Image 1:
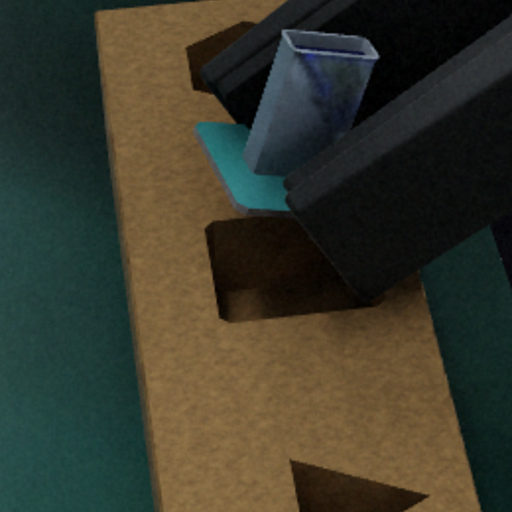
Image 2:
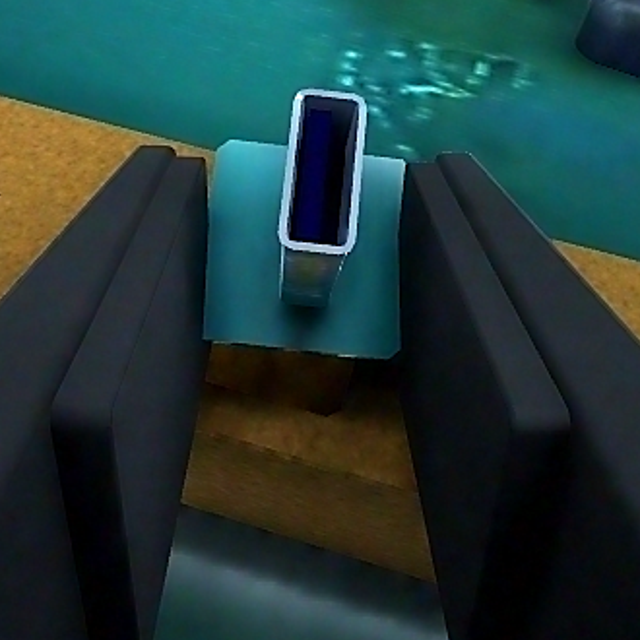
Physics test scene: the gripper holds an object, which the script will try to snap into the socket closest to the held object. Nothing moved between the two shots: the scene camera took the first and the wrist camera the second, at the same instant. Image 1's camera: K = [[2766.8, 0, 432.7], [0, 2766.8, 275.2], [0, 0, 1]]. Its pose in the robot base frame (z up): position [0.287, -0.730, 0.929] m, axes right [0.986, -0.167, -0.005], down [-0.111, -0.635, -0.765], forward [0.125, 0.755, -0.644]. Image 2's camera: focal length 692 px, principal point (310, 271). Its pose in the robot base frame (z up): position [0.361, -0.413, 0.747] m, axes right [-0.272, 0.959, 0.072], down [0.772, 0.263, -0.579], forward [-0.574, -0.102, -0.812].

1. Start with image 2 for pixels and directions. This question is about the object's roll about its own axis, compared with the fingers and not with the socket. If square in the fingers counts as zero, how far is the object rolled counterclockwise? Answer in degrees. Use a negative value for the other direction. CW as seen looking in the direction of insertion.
-5
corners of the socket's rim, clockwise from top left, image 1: (203, 222), (363, 204), (387, 305), (220, 324)
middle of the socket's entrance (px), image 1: (293, 263)
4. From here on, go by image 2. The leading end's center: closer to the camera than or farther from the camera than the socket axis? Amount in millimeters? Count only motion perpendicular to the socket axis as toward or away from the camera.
closer, 0.1 mm
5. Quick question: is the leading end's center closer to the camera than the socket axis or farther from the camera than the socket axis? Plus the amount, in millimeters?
closer, 0.1 mm
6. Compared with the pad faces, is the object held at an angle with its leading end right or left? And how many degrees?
left, 1 degree
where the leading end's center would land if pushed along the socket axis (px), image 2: (298, 311)
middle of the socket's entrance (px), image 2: (272, 308)
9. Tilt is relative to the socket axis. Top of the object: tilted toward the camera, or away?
Toward
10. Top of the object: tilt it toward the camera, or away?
Away
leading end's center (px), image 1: (283, 182)
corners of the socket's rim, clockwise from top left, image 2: (218, 216), (383, 260), (338, 420), (147, 363)
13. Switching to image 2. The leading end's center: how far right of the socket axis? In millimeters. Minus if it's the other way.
3.3
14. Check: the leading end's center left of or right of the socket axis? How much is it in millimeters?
right, 3.3 mm
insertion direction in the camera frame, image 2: [-0.07, 0.58, 0.81]
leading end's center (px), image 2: (305, 252)
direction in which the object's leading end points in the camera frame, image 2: [-0.06, 0.26, 0.96]
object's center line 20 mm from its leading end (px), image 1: (324, 63)
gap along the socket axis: 12.3 mm
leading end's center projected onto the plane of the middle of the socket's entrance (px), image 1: (286, 249)
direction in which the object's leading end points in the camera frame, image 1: [-0.31, 0.81, 0.50]
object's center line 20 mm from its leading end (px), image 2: (317, 181)
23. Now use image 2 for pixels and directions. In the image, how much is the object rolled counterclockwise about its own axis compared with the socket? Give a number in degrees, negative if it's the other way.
11
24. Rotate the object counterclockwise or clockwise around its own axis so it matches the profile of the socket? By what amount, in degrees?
clockwise, 11 degrees
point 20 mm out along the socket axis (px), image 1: (288, 152)
